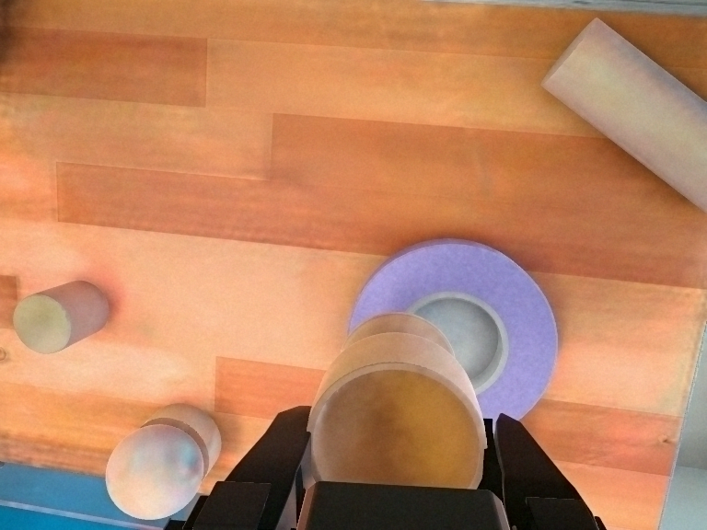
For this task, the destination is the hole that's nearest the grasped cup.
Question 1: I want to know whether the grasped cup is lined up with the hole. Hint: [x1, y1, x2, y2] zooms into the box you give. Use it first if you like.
[240, 210, 560, 530]
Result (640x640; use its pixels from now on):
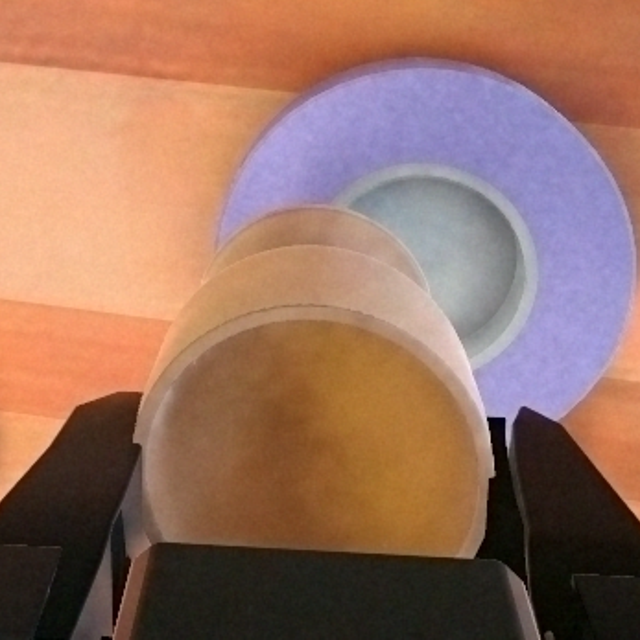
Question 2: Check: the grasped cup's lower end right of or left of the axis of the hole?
left
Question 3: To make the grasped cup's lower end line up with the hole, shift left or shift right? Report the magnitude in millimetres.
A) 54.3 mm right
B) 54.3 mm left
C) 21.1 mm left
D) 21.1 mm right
D
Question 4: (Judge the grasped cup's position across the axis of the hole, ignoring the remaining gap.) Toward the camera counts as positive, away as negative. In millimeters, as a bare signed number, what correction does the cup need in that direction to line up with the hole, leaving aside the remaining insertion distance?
-6.2
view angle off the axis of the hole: 20°
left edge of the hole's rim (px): (316, 277)
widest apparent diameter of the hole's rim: 209 px
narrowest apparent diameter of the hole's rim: 194 px
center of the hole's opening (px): (419, 274)
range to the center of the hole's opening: 22.1 cm
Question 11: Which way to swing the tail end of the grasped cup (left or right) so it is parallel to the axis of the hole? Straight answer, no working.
left
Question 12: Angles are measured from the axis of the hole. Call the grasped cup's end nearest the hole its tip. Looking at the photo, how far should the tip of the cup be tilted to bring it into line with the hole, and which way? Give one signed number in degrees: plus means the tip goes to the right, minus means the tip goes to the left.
2°
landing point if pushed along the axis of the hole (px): (319, 250)
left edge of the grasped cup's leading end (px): (196, 322)
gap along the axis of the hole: 37.5 mm
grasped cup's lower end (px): (313, 317)
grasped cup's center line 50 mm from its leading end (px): (309, 456)
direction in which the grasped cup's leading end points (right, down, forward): [0.10, -0.16, 0.98]
